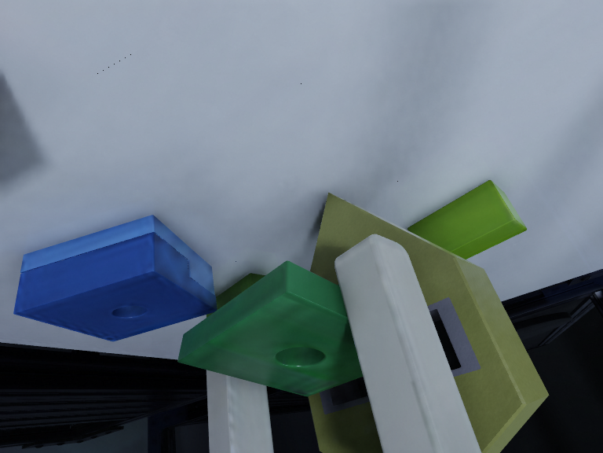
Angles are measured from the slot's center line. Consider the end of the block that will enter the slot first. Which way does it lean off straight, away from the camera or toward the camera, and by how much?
Toward the camera, 7°
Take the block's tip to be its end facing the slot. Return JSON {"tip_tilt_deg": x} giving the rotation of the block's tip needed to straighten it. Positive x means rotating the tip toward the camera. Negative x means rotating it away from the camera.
{"tip_tilt_deg": -7}
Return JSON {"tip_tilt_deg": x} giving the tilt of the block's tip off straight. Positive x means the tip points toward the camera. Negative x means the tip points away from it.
{"tip_tilt_deg": 7}
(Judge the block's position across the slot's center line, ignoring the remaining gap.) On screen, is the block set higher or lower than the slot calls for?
higher
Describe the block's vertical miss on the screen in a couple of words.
Too far up
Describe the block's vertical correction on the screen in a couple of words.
Move it down
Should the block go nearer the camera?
Yes
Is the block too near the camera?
No
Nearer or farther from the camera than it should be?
farther
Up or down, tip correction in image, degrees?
Up 15°
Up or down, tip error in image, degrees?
Down 15°
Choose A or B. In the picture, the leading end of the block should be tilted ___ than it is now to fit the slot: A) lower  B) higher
B
